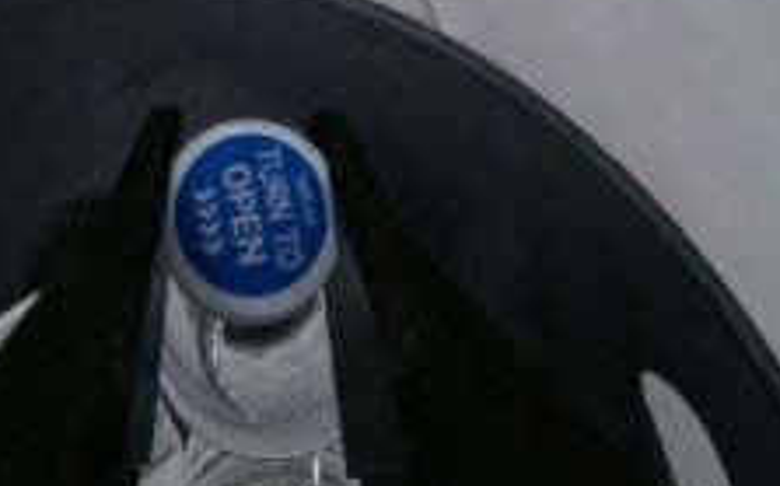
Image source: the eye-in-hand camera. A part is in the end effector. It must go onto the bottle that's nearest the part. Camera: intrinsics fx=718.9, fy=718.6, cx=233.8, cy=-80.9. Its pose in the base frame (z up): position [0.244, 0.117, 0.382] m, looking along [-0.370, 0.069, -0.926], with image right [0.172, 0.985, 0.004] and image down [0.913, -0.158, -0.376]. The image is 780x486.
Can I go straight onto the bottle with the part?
Not yet. Tilt the part's back end 9° down in the image, pivoting on its leading end. Move the part 5.9 mm right and 19.2 mm down in the image. Then slide it straight on.
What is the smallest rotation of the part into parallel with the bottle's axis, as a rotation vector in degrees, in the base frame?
[2, 9, 0]
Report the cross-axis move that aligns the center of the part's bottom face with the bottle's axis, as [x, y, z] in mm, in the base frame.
[20.0, 2.5, 0.0]
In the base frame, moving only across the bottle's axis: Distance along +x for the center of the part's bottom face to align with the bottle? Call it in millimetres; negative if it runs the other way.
20.0
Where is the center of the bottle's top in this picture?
[281, 344]
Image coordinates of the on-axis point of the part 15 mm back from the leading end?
[251, 212]
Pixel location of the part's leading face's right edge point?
[335, 227]
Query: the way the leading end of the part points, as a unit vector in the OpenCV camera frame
[-0.02, 0.52, 0.85]
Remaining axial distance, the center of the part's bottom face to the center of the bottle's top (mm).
Hard to tell when looking along the axis: roughly 0 to 9 mm. A look from the side would help.
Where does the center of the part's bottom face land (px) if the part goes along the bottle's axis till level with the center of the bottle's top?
[247, 226]
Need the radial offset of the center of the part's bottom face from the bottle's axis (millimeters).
20.1 mm
